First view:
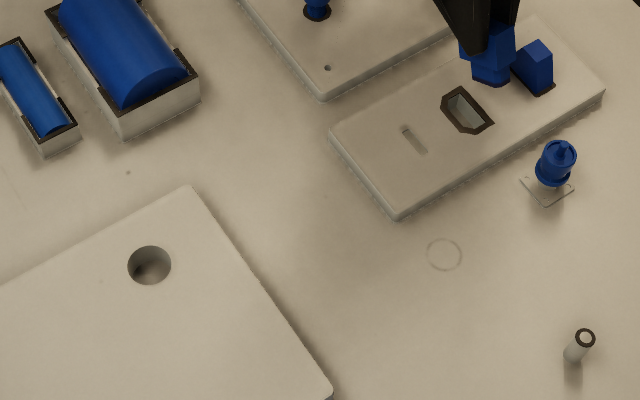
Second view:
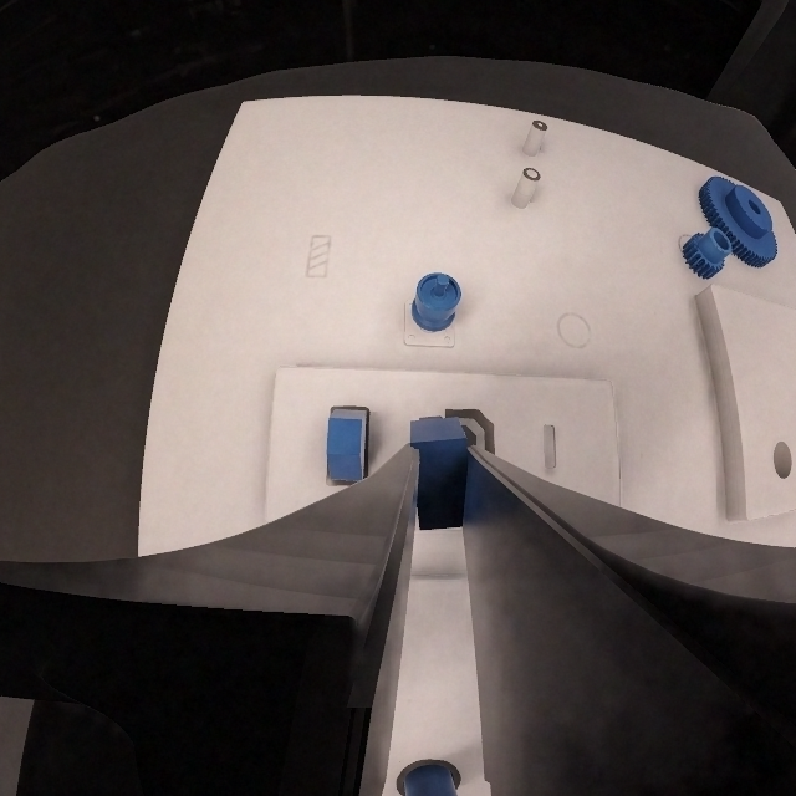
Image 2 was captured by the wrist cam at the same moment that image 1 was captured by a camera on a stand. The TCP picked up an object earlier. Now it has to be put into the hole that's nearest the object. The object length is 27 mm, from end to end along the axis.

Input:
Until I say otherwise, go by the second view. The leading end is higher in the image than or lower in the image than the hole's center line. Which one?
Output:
lower

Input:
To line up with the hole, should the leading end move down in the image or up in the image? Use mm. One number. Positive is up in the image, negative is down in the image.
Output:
1.3

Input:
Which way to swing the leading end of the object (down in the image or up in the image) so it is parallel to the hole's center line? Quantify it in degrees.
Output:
down, 27.5 degrees
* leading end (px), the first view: [489, 80]
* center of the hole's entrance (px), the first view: [464, 112]
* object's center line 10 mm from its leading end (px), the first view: [487, 59]
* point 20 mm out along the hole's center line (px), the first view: [472, 85]
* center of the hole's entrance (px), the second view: [469, 446]
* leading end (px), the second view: [436, 445]
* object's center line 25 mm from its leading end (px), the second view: [441, 483]
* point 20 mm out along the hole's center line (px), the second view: [486, 436]
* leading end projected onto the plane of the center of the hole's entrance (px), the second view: [430, 451]
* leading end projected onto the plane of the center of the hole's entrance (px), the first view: [484, 96]
